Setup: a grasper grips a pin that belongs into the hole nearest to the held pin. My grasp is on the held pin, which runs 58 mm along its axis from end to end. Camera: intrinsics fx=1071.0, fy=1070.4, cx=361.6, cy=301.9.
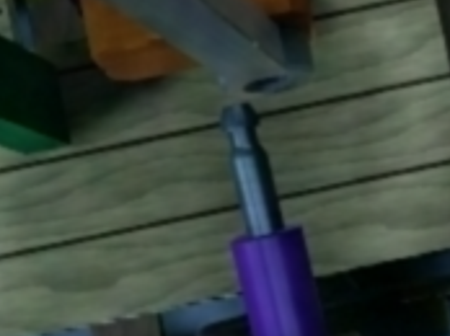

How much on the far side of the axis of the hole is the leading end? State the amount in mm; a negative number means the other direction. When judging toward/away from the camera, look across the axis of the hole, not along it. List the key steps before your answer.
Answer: Leading end at (235, 104), hole at (268, 84)
Gap along the axis ≈ 3.3 mm
Pushed straight in, it lands at (231, 83)
Its miss has a component of 7.7 px towards the camera
Scale that way ≈ 1.58 px/mm
Offset = 7.7 / 1.58 = 4.9 mm
Final answer: -4.9
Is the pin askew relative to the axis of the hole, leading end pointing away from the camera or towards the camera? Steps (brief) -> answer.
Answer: If it were straight, the pin would be seen about 77° from end-on
It's seen about 89° from end-on
Its back end leans 89 - 77 = 12° away from the camera, so its leading end points towards the camera
Final answer: Towards
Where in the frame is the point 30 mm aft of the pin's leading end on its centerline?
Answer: (281, 296)
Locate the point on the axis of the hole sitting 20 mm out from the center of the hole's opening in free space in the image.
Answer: (295, 209)
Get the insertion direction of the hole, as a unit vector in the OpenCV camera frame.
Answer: [-0.21, -0.98, 0.02]
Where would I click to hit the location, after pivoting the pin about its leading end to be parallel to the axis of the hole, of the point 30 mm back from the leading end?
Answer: (276, 300)
